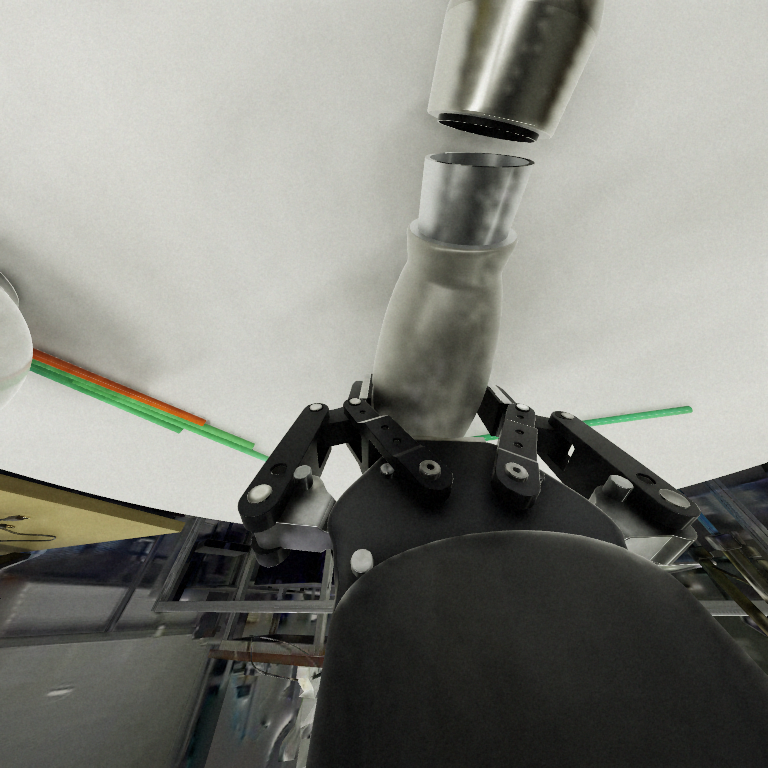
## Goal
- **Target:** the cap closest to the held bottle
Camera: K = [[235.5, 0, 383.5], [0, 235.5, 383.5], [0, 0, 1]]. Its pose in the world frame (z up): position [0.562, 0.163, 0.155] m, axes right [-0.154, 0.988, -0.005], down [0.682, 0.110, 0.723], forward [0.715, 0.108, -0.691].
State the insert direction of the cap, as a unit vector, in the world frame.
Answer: [-1.00, 0.00, -0.01]
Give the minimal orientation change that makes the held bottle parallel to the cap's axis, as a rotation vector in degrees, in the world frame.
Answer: [0, -4, -8]
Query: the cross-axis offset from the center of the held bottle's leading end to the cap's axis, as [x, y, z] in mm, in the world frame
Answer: [0.2, 6.0, -21.9]
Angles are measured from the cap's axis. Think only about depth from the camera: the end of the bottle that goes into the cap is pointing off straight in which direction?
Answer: Toward the camera
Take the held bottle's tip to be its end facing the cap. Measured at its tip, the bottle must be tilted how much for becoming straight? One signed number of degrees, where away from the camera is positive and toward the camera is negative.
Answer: +6°
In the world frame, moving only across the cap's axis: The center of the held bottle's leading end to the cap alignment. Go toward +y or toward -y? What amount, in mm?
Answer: +y, 6.0 mm
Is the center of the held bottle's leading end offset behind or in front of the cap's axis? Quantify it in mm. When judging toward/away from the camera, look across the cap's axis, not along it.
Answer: Hard to tell from this view: somewhere between 32.0 mm in front and 16.0 mm in front. I'd look again from closer, or from another side.
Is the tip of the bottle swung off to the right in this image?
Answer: No.
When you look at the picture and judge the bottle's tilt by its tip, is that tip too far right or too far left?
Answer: The tip is too far left.
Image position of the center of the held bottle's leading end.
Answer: (477, 158)
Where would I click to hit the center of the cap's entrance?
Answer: (485, 131)
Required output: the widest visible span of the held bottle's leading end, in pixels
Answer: 110 px
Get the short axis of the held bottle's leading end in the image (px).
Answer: 14 px
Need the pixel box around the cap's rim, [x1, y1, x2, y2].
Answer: [438, 120, 534, 142]
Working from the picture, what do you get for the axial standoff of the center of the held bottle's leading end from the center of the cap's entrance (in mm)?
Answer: 7.0 mm
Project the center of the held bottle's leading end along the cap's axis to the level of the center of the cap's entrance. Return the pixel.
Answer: (488, 124)
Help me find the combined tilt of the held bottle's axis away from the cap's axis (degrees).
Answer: 9°
